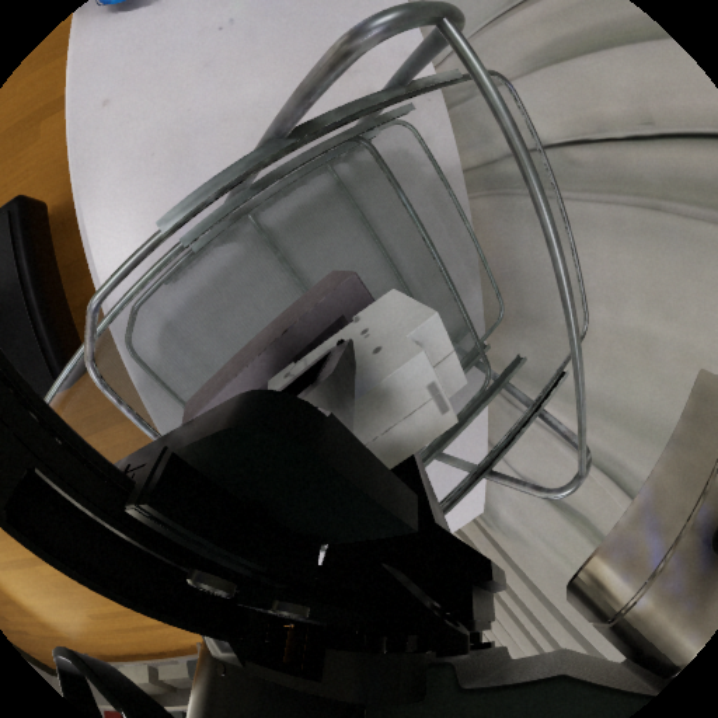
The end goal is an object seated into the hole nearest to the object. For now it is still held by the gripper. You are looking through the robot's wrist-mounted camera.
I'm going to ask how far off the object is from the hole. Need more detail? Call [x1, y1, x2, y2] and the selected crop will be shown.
[150, 150, 520, 520]
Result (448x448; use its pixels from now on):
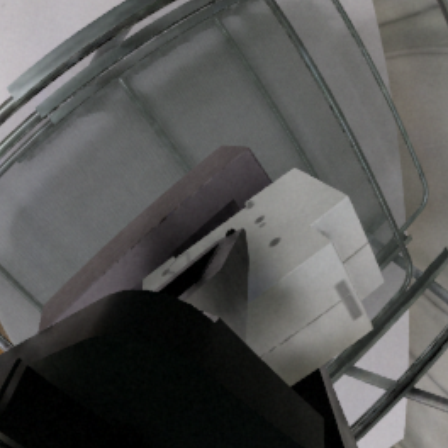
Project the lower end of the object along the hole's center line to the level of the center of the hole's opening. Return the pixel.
(228, 249)
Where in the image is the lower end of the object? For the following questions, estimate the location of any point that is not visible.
(239, 257)
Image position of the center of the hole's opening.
(189, 297)
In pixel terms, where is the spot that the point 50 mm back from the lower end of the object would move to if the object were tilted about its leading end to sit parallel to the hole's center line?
(313, 314)
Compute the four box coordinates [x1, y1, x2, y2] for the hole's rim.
[87, 198, 283, 383]
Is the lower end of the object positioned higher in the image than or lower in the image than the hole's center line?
higher
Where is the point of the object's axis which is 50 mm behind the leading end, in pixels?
(275, 345)
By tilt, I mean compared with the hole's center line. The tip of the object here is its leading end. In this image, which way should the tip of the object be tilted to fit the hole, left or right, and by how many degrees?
Left, 11.3 degrees
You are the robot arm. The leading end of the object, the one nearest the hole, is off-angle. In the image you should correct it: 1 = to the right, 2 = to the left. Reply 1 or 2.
2
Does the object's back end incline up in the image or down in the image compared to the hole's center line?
down
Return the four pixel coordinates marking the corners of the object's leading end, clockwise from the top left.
(139, 280), (293, 168), (335, 235), (193, 333)
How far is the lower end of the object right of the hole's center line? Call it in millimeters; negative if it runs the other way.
17
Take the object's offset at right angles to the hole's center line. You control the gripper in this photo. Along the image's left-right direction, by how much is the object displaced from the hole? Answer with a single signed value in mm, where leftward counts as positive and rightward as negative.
-17 mm
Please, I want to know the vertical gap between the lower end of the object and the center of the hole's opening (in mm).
11 mm
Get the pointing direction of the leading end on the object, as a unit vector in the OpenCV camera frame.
[-0.22, -0.44, 0.87]
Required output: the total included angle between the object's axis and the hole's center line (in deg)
14.2°
